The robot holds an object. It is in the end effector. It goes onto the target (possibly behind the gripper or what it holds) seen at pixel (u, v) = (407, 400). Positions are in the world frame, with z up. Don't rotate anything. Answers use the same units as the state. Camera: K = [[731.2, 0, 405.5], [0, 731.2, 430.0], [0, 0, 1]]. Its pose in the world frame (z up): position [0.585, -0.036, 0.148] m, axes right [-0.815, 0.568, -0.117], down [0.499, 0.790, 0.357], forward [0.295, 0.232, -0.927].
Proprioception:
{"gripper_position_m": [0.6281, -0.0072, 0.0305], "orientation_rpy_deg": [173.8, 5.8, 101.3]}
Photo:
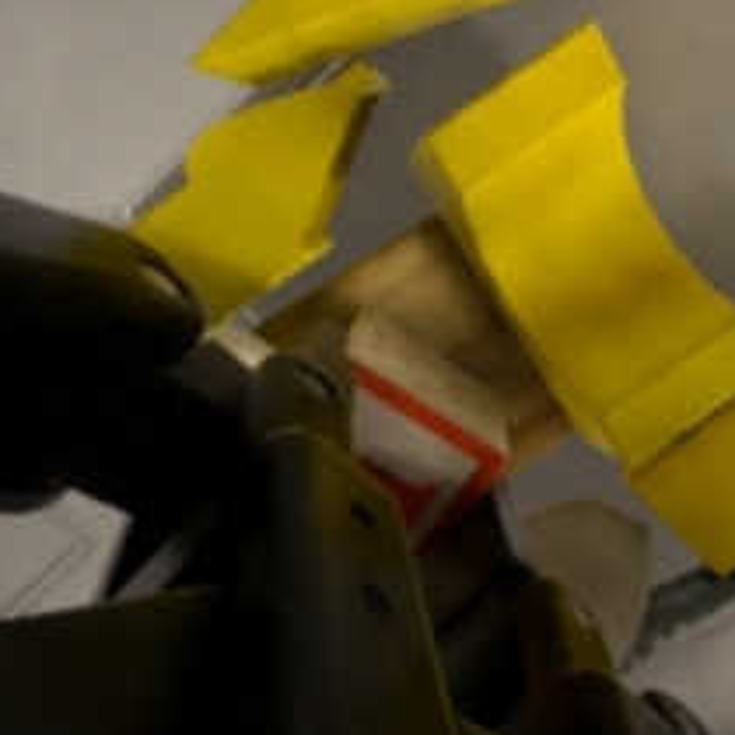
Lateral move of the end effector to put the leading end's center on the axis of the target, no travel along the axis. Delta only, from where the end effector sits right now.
[-0.0034, 0.0004, 0.0000]
